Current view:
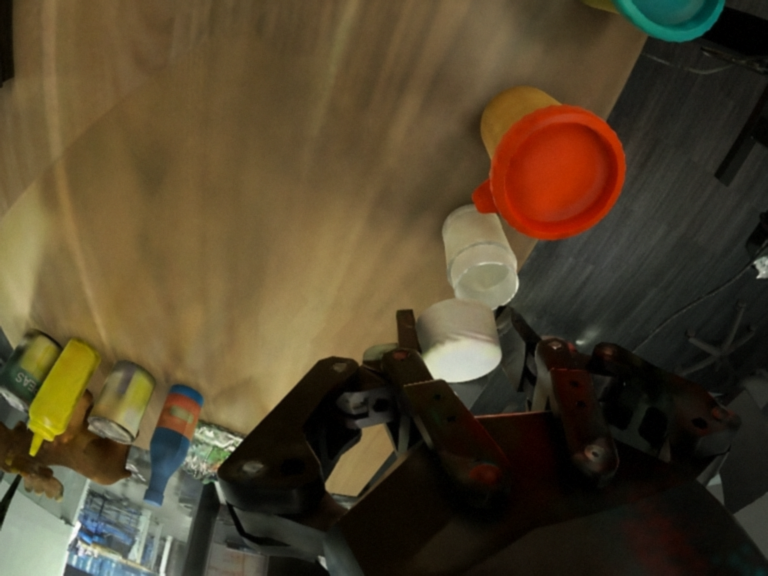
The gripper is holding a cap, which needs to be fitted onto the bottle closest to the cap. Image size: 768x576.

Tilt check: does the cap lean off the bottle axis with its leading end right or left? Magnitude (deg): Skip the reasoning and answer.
1° left
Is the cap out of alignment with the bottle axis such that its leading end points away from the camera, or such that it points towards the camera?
Towards
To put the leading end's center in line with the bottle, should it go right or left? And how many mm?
16.2 mm right
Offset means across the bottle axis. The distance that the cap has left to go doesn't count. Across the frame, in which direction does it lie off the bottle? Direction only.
left
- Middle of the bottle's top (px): (486, 288)
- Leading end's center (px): (455, 322)
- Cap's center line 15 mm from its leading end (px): (460, 353)
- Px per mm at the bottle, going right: 2.2
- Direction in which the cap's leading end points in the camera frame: [-0.03, -0.76, 0.65]
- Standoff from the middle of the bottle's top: 17.7 mm
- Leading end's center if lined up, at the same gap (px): (493, 316)
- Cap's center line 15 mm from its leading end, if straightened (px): (458, 351)
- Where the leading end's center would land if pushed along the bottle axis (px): (451, 293)
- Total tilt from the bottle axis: 8°
